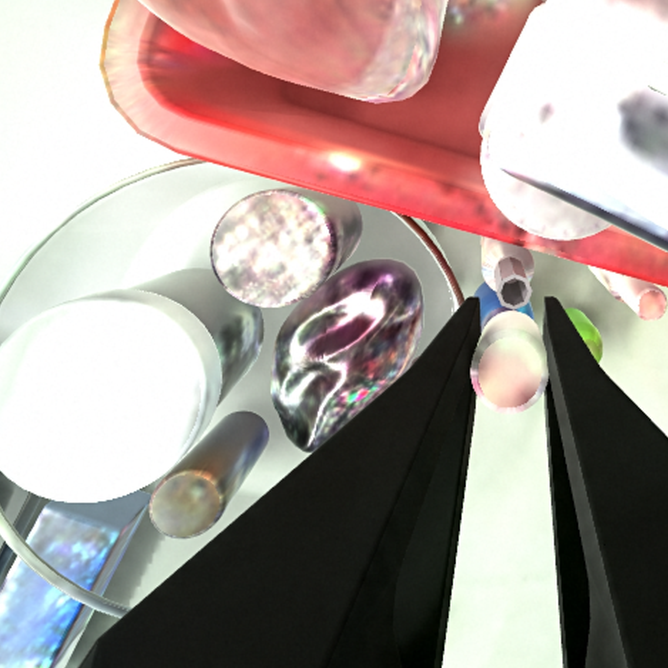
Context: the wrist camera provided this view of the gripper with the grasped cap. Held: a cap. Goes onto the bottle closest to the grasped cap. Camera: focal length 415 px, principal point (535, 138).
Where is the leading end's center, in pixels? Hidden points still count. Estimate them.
(511, 343)
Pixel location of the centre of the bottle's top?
(514, 291)
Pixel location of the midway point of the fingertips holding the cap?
(512, 316)
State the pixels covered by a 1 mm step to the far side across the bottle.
2.8
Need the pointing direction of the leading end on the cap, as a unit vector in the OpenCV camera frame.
[-0.05, 0.25, 0.97]
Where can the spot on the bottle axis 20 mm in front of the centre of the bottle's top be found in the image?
(519, 315)
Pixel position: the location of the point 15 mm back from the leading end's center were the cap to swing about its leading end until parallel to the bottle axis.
(516, 373)
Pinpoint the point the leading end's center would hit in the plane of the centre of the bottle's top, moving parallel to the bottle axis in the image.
(503, 295)
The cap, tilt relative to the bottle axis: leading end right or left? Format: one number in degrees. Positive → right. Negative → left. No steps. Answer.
2.1
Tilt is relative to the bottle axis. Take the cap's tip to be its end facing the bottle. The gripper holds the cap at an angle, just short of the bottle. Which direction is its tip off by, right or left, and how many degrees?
Right, 2.1 degrees
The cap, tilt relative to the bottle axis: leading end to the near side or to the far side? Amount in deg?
14.5° to the far side
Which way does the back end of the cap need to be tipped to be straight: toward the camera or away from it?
The back end needs to be tipped away from the camera.
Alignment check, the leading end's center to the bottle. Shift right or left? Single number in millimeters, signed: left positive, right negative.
-4.0
